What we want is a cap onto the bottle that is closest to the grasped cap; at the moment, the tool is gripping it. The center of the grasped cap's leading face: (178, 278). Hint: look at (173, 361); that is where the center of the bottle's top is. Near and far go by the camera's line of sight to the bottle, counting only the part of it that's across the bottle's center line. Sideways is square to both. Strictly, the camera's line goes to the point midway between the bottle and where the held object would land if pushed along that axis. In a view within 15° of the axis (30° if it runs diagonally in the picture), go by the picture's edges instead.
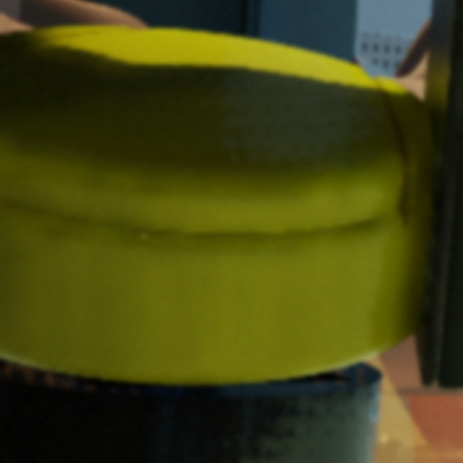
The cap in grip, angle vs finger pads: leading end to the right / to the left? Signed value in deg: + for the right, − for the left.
-1
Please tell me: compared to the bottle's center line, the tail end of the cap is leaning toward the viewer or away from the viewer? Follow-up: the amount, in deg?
Toward, 17 deg
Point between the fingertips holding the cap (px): (174, 340)
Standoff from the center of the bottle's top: 6.8 mm
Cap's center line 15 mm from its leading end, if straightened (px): (188, 96)
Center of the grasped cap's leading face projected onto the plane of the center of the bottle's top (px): (173, 359)
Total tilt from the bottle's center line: 17 deg
